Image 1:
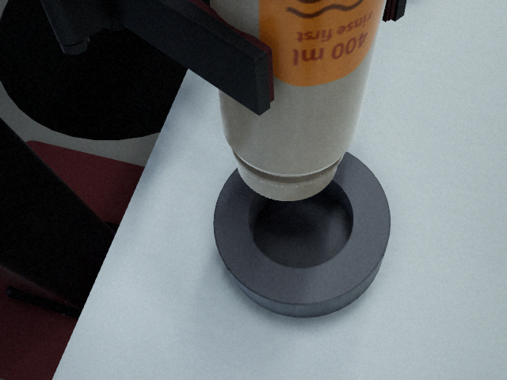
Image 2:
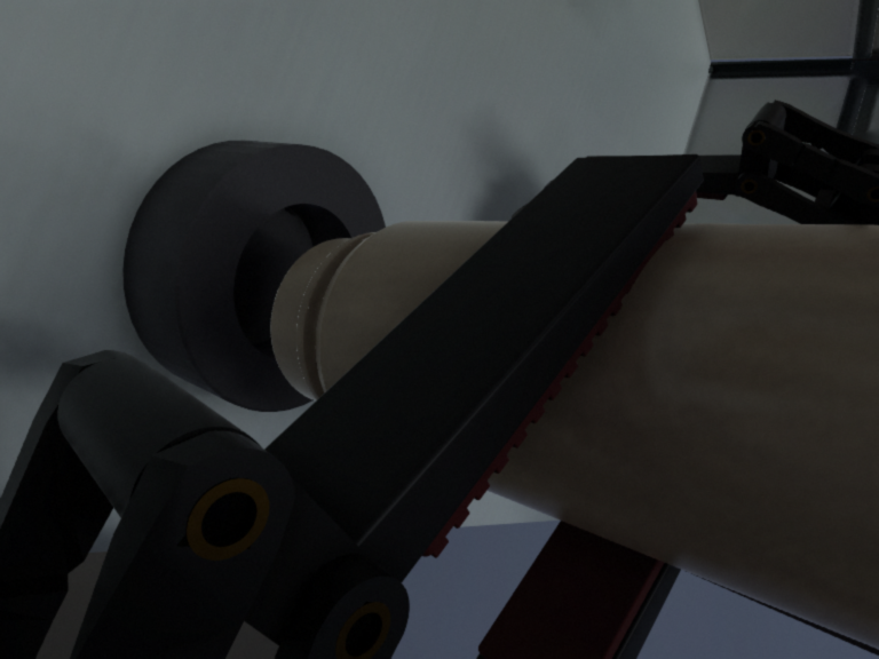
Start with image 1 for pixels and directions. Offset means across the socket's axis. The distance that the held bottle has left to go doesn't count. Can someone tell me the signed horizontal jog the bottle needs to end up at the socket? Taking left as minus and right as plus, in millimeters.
+3 mm
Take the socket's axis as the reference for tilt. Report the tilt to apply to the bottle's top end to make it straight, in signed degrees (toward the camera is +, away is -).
+7°
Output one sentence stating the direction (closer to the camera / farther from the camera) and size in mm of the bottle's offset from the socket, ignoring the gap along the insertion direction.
The bottle is 16 mm farther from the camera.
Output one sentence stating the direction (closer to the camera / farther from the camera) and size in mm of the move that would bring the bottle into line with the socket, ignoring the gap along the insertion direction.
Move it 16 mm closer to the camera.
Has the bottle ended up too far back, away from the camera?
Yes
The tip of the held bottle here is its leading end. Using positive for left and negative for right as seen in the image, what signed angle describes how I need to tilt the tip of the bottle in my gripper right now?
-6°
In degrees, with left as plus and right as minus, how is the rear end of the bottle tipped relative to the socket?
-6°
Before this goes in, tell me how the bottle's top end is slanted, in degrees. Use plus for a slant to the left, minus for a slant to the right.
-6°
